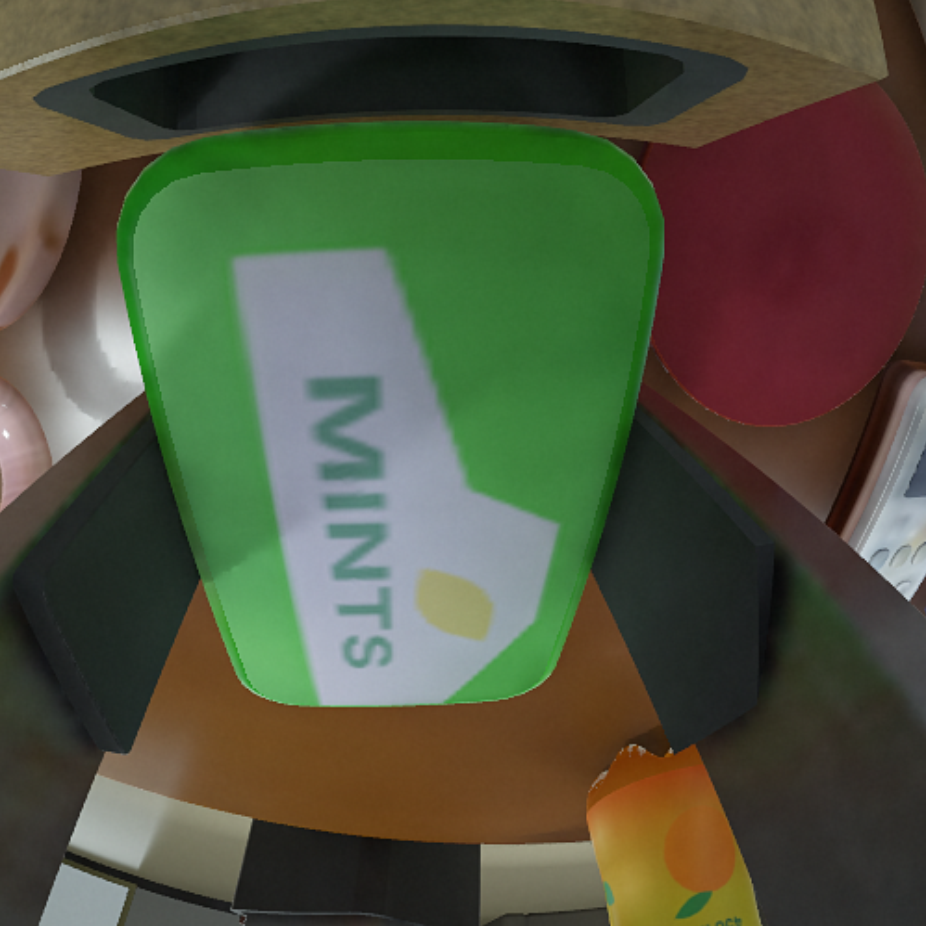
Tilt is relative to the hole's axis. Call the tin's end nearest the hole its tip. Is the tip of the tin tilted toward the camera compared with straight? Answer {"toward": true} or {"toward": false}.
{"toward": true}

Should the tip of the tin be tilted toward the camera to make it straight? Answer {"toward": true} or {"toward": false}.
{"toward": false}

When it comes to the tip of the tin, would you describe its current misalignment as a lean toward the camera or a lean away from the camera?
Toward
